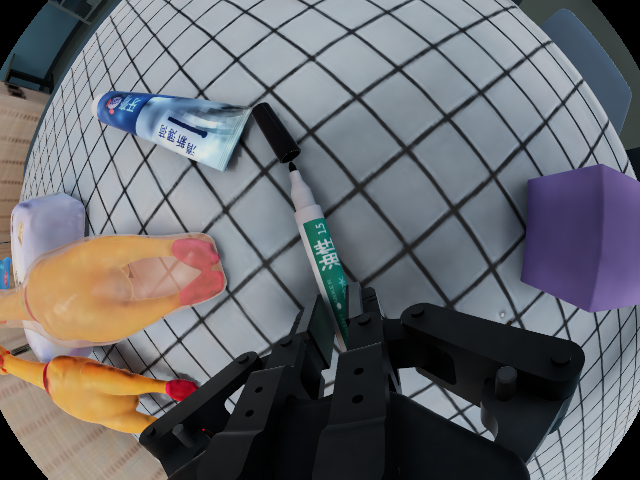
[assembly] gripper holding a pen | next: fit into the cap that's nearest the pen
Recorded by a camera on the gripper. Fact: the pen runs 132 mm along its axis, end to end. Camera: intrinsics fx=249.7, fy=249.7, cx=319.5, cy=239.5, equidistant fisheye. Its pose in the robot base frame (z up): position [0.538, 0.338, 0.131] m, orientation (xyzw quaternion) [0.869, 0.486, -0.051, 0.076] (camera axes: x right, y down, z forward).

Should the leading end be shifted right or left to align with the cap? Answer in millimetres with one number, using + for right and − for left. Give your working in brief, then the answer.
Leading end at (290, 162), cap at (290, 156)
Gap along the axis ≈ 4.0 mm
Pushed straight in, it lands at (287, 157)
Its miss has a component of 3.4 px left
Scale that way ≈ 1.67 px/mm
Offset = 3.4 / 1.67 = 2.0 mm
So: 2.0
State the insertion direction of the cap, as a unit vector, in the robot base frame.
[-1.00, 0.00, 0.00]
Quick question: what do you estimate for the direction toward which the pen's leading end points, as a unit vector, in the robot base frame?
[-0.97, 0.18, -0.18]
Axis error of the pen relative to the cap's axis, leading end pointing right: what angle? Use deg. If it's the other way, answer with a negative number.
11
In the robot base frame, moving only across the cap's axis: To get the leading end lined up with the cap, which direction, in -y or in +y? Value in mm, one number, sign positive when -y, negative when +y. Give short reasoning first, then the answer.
Move right ≈ 2.1 mm, along [0.00, 0.99, -0.11]
Move away from the camera ≈ 2.1 mm, along [0.00, -0.11, -0.99]
y: 2.1 × 0.99 + 2.1 × -0.11 = 1.8 mm
So: -1.8
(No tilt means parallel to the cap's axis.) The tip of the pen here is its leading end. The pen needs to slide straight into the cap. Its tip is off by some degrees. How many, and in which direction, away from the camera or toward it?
9 degrees, away from the camera.
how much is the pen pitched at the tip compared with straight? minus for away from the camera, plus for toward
-9°
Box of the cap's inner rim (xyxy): [282, 150, 299, 162]
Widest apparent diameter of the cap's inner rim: 20 px
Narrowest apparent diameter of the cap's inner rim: 7 px
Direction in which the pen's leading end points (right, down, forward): [-0.33, -0.93, 0.16]
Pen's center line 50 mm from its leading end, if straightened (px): (335, 234)
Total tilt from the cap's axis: 15 deg
